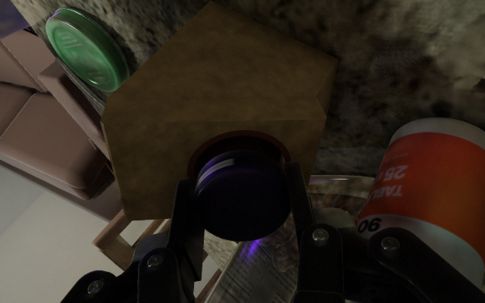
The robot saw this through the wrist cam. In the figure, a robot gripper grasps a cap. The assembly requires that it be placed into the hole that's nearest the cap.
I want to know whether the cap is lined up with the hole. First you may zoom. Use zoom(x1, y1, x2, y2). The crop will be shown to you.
zoom(160, 90, 330, 260)
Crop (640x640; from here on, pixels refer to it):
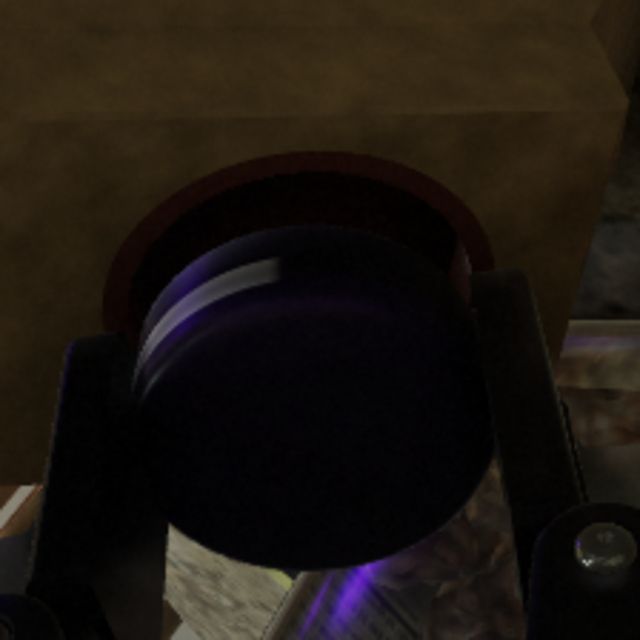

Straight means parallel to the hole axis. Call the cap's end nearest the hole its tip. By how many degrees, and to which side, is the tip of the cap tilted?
4° to the right

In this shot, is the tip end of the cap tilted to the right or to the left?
It's tilted to the right.

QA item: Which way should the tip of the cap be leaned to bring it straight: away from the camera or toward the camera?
The tip should be leaned 8° toward the camera.

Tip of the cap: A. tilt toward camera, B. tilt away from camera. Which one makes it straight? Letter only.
A

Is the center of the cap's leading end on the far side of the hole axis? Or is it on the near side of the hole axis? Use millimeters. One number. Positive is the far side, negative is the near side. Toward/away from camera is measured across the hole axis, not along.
0
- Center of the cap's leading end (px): (309, 364)
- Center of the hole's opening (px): (301, 306)
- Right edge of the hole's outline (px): (471, 279)
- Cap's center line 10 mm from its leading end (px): (312, 422)
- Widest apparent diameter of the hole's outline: 346 px
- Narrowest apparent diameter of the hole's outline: 242 px
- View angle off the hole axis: 45°
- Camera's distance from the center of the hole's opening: 15.9 cm
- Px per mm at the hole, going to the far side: 5.8
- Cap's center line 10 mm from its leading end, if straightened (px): (320, 430)
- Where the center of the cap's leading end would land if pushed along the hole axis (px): (300, 308)
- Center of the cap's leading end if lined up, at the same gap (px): (310, 362)
